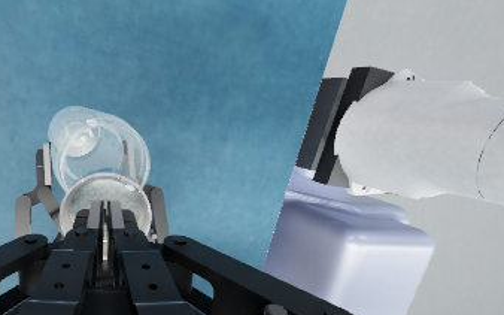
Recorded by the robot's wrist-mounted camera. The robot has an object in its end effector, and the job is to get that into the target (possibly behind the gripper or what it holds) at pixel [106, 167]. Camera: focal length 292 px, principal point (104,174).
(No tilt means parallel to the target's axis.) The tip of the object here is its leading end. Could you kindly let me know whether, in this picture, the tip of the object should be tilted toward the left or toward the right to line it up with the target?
The tip should be tilted toward the left.
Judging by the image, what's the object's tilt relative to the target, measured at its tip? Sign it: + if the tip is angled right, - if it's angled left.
12°
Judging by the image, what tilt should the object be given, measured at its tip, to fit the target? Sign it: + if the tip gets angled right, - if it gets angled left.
-12°
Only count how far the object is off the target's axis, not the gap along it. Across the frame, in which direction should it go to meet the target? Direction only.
right
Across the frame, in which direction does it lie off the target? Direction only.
left
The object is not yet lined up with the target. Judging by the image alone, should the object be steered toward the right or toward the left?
Toward the right
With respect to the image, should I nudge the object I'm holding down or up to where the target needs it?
up
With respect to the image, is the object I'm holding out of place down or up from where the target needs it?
down
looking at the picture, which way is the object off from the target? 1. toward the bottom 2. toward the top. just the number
1
